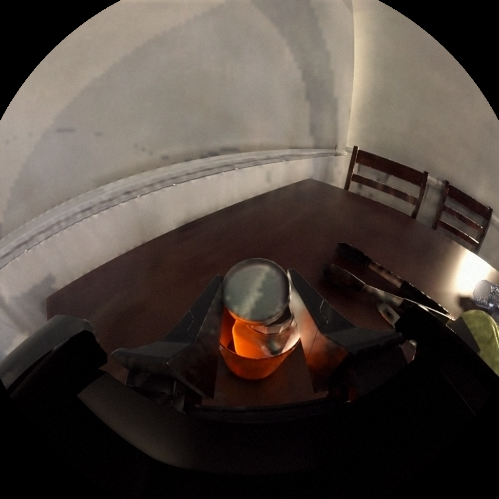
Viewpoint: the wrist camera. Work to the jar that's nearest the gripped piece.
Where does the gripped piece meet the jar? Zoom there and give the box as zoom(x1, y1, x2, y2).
zoom(170, 210, 300, 340)
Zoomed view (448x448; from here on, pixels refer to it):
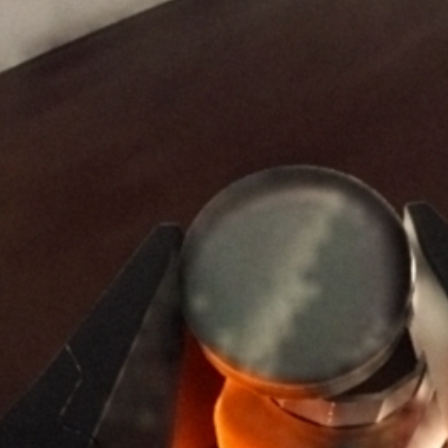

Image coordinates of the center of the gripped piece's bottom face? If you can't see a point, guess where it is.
(298, 292)

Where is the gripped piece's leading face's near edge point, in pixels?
(282, 400)

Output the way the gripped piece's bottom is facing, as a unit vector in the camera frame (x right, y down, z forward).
[0.08, 0.57, 0.82]

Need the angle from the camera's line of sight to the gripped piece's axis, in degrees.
21°

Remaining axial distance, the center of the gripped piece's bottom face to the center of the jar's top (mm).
8.1 mm

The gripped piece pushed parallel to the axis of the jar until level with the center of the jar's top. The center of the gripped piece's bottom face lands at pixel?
(295, 318)

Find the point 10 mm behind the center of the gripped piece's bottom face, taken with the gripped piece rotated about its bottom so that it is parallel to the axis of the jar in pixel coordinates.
(302, 256)

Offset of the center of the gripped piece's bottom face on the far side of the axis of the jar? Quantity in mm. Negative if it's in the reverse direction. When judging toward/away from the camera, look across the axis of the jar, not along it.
0.3

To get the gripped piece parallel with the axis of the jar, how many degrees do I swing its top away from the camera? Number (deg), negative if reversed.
20

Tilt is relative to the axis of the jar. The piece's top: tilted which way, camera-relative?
Toward the camera.

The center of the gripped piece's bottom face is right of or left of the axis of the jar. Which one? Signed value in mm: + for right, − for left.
-9.6

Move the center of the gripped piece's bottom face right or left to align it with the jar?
right

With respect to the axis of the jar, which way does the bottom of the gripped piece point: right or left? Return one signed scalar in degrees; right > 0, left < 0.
4

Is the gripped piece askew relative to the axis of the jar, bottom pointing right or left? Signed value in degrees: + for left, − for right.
-4

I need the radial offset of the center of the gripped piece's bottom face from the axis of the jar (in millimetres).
9.6 mm
